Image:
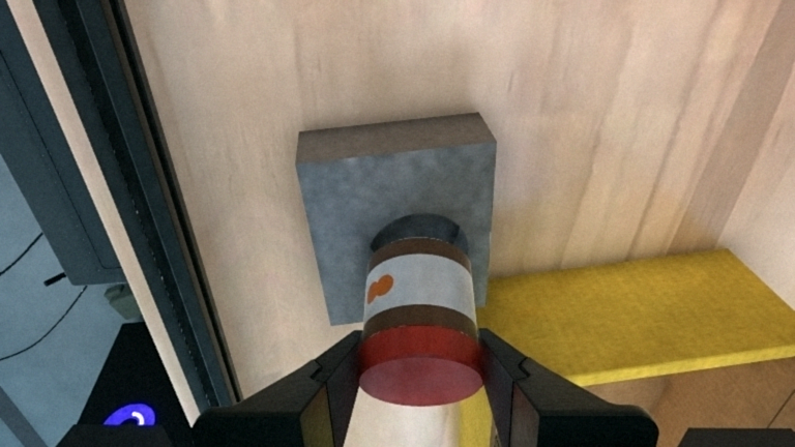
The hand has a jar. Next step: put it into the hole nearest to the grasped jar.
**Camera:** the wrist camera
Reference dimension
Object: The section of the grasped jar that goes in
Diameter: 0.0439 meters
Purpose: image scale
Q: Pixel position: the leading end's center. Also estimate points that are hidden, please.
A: [418, 266]
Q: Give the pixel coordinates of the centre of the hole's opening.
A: [418, 254]
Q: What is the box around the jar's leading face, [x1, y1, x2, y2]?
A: [368, 234, 469, 293]
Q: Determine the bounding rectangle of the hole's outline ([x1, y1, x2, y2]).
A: [368, 213, 468, 291]
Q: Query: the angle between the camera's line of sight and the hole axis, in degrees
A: 41°
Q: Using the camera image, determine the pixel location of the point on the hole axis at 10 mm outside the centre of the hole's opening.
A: [422, 269]
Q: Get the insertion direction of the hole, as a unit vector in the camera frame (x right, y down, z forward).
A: [-0.11, -0.59, 0.80]
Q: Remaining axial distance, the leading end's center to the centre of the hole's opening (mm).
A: 8 mm
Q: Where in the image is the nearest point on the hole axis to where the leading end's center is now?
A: [421, 266]
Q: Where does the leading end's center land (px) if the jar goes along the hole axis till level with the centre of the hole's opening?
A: [416, 254]
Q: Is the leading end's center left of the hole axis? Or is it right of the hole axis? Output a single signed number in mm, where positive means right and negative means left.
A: -1
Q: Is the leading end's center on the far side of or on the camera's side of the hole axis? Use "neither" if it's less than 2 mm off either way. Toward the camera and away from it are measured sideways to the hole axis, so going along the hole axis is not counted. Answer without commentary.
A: neither
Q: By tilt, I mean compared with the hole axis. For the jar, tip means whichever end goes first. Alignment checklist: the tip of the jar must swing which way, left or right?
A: left
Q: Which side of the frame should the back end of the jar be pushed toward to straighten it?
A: Right
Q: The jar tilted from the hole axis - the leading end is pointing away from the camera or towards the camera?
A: towards
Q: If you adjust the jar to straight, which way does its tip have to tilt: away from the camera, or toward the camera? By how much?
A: Away from the camera, 11 degrees
